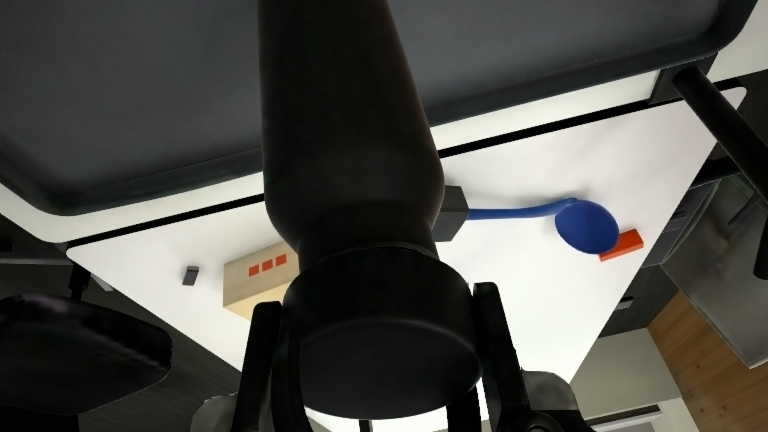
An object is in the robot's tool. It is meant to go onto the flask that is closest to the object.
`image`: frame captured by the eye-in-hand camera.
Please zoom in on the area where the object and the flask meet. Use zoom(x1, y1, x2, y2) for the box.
zoom(200, 80, 540, 420)
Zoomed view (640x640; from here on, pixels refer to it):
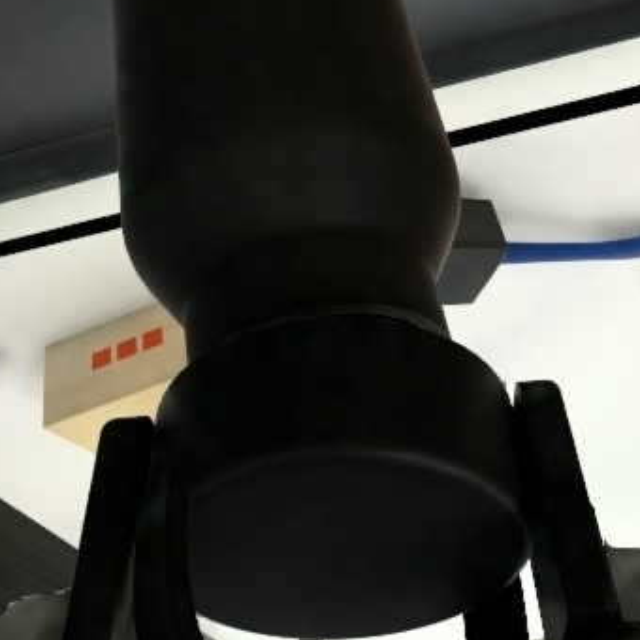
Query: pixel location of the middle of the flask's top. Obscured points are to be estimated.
(324, 378)
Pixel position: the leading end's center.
(334, 431)
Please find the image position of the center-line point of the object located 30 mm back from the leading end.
(341, 604)
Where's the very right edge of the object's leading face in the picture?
(511, 415)
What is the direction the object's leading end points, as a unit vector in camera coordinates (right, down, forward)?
[-0.04, -0.70, 0.71]
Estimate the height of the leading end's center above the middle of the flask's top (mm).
18.0 mm
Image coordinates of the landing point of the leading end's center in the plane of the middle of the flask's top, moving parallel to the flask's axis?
(318, 340)
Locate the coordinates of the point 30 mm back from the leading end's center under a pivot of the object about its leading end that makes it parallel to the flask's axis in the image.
(367, 613)
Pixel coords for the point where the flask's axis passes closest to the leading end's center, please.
(339, 464)
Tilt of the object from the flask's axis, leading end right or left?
right
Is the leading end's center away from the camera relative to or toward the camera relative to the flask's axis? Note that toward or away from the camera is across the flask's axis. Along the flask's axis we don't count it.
toward
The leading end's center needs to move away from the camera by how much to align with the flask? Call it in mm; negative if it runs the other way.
15.1
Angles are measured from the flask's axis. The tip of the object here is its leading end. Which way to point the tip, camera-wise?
Toward the camera.
